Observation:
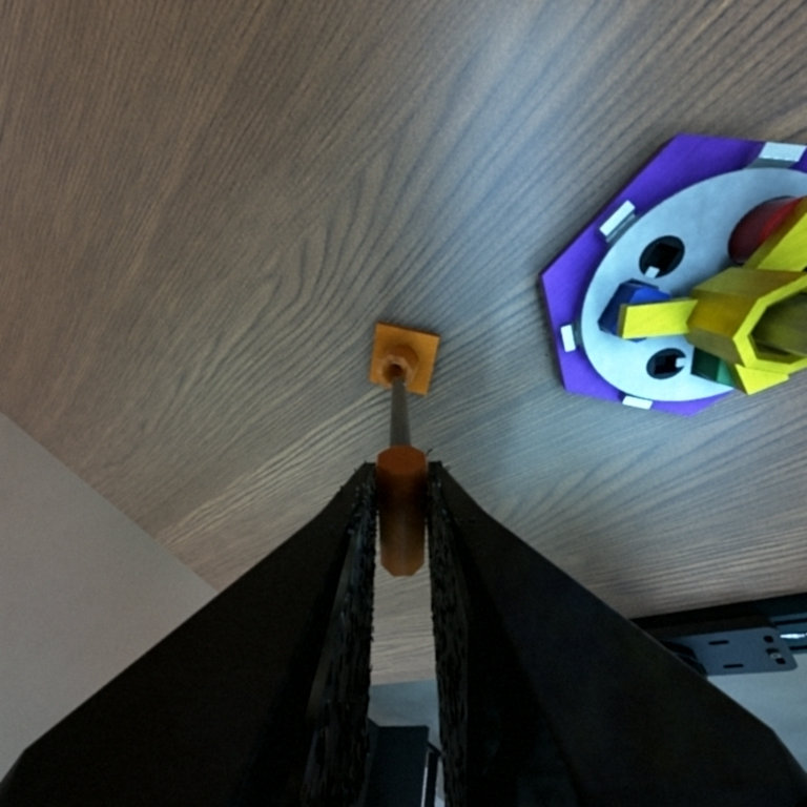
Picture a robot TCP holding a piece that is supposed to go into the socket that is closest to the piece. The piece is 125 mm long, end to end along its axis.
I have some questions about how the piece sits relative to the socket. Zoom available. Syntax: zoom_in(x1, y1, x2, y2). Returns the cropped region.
zoom_in(350, 330, 460, 440)
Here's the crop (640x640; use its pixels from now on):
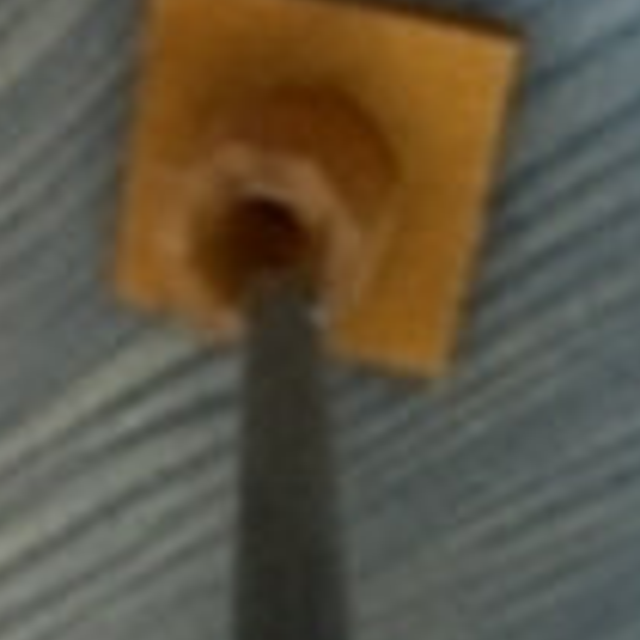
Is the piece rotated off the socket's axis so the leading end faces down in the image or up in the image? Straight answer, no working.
Down
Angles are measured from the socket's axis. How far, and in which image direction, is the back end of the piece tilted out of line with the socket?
13° to the right
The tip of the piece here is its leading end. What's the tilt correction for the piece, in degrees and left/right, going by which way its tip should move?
13° right
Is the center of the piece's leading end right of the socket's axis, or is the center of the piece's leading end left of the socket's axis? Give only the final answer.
Right
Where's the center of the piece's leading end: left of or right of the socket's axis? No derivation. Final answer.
Right
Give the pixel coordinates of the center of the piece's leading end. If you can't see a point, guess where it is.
(283, 295)
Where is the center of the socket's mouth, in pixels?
(254, 251)
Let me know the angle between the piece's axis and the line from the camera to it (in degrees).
20°
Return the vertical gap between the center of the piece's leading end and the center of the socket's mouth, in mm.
13.1 mm
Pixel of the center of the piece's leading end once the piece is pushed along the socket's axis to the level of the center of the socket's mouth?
(307, 254)
